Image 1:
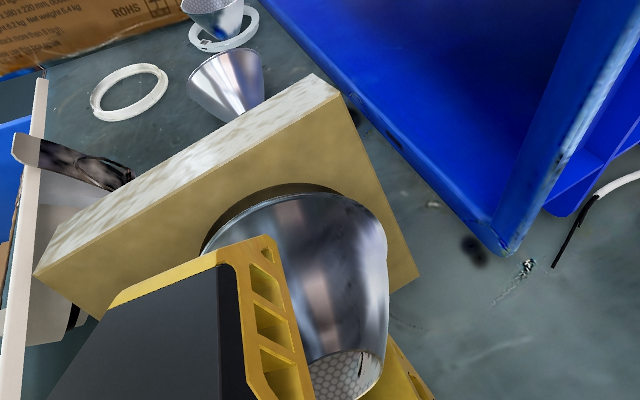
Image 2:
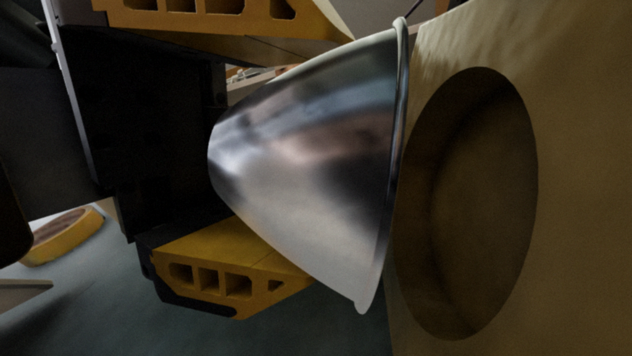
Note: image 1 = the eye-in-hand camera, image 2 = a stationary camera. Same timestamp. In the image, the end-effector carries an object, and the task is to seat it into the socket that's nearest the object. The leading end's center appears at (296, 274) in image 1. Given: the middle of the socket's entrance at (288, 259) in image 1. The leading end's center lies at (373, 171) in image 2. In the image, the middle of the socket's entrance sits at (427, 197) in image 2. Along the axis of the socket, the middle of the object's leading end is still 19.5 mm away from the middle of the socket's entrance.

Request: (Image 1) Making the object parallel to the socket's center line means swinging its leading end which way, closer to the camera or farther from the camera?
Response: Farther
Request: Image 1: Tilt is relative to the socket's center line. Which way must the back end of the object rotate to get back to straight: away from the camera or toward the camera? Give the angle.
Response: Toward the camera, 3°
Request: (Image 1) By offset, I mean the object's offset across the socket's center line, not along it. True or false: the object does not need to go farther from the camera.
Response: False
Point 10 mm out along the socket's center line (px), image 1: (293, 274)
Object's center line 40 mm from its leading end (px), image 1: (328, 367)
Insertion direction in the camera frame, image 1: [-0.31, -0.48, 0.82]
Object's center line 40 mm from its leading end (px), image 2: (252, 157)
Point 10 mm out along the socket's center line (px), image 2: (396, 192)
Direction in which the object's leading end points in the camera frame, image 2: [0.98, 0.12, -0.16]
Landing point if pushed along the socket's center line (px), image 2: (439, 180)
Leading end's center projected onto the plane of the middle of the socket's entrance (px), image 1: (285, 245)
